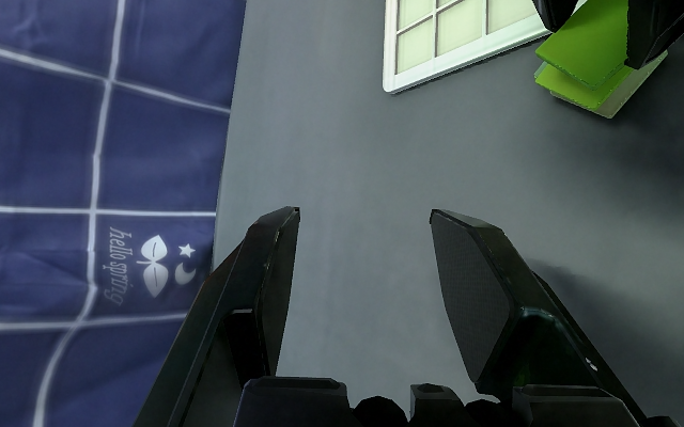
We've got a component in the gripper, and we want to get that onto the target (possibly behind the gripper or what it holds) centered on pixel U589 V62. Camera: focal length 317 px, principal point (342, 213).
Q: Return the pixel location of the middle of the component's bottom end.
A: (599, 40)

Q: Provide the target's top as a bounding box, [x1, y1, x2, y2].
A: [533, 15, 659, 110]

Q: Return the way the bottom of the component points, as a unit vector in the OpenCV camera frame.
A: [0.67, 0.21, 0.71]

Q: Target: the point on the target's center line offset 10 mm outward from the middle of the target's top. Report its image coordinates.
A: (582, 51)

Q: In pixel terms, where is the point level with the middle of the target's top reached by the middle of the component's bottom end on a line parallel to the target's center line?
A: (607, 55)

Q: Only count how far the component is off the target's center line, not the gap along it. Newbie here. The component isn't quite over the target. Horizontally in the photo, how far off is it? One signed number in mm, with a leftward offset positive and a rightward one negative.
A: -5 mm

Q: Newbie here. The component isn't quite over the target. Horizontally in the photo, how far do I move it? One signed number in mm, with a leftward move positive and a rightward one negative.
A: +5 mm

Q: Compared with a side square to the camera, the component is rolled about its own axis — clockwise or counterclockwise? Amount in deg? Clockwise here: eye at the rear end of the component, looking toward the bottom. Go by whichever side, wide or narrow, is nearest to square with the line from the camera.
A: counterclockwise, 35 deg

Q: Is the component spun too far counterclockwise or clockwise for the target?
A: Clockwise

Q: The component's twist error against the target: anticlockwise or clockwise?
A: The twist error is clockwise.

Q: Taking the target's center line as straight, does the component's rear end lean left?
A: no

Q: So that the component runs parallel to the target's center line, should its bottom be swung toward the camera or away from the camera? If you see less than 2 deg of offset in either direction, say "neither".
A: away

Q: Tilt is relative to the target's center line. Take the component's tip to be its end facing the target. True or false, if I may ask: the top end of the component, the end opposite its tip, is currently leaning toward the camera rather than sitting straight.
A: False
